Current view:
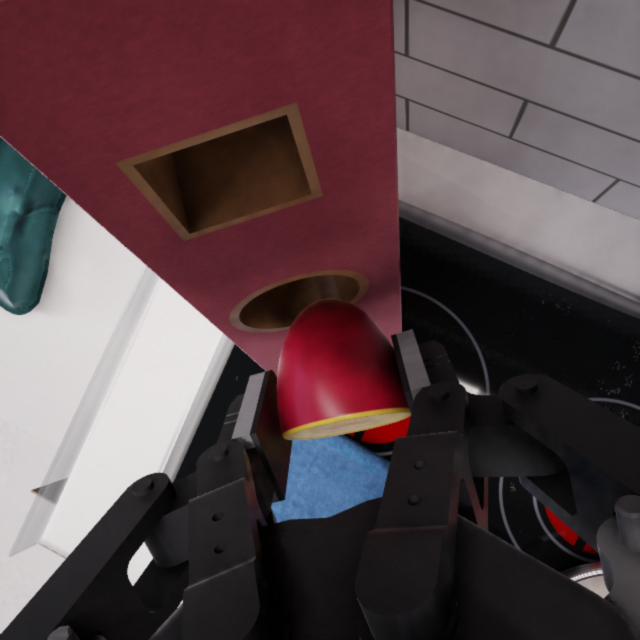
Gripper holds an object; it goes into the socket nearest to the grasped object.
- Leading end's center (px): (323, 300)
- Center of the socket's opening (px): (300, 303)
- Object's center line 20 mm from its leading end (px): (335, 362)
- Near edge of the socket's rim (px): (292, 281)
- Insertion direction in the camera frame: [-0.27, -0.91, 0.31]
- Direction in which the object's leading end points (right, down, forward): [-0.18, -0.94, 0.29]
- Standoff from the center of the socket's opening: 0.6 mm
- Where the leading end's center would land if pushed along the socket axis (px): (323, 299)
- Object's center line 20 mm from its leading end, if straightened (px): (341, 360)
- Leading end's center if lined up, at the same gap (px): (300, 305)
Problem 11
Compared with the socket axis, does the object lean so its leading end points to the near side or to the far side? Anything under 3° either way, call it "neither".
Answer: neither
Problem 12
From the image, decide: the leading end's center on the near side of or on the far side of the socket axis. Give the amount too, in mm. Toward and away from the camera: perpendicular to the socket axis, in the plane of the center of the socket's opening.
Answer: 1.8 mm to the far side
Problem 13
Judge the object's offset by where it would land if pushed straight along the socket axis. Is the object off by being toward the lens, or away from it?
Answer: Away from the lens, 1.8 mm.
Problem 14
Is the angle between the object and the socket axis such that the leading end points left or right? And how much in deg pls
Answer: 5° right
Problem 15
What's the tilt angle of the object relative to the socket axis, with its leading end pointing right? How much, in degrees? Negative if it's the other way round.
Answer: 5
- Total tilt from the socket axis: 6°
